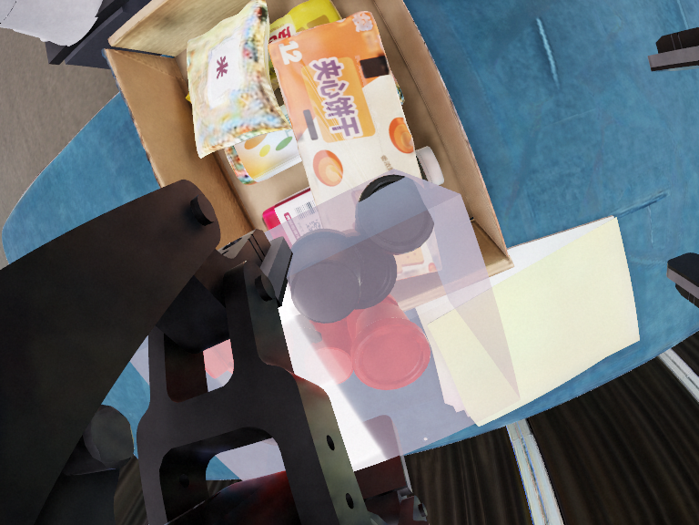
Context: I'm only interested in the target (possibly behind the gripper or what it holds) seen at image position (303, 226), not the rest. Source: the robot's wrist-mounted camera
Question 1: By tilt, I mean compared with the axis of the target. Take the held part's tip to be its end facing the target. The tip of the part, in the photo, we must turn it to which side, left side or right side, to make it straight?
right
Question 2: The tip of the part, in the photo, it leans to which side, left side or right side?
left
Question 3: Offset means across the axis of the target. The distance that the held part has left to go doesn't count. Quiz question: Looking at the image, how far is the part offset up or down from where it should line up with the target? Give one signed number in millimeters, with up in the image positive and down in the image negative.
+11.6 mm
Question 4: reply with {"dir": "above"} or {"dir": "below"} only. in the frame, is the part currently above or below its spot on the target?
{"dir": "above"}
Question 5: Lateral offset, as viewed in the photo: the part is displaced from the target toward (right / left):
Right
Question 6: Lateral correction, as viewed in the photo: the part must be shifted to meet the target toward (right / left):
Left
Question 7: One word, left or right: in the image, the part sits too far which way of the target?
right
